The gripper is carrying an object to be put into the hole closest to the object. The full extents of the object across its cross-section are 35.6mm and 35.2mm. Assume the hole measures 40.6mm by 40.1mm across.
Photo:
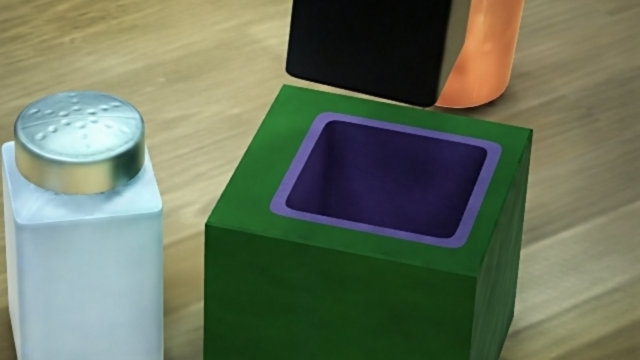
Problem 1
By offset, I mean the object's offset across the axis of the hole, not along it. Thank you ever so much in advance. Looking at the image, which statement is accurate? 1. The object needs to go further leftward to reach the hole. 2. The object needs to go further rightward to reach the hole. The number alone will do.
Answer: 2
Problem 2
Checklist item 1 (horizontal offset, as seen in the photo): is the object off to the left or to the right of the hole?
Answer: Left
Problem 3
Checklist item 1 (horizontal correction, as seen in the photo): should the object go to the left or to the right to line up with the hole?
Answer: Right
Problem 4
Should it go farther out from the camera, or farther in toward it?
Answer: Farther in toward the camera, 7.2 mm.
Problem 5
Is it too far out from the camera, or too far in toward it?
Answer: Too far out from the camera, 7.2 mm.
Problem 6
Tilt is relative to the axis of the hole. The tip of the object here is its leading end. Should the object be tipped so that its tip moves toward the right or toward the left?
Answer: Its tip should move toward the right.
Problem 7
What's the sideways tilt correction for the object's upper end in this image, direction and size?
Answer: Left, 3.7°
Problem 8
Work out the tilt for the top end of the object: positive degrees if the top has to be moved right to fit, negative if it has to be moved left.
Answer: -3.7°
